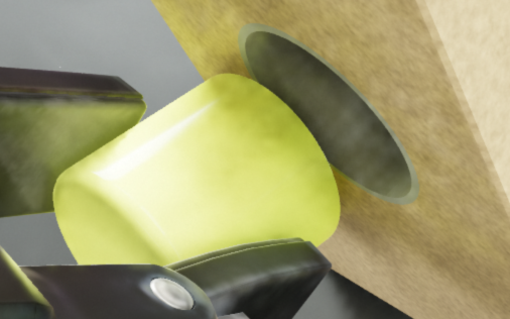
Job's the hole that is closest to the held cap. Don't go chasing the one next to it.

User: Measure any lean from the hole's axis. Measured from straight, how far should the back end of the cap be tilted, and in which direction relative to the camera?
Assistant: 14.6°, away from the camera
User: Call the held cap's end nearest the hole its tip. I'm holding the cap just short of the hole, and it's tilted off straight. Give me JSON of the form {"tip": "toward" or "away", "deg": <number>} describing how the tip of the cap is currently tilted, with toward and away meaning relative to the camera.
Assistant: {"tip": "away", "deg": 14.6}
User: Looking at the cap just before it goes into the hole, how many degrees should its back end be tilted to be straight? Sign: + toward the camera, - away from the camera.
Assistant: -14.6°
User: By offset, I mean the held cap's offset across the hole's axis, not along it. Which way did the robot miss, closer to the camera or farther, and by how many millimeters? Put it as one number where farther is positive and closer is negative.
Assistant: +18.2 mm
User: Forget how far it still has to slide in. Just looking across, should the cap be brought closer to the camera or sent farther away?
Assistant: closer
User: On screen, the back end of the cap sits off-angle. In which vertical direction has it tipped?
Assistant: Up
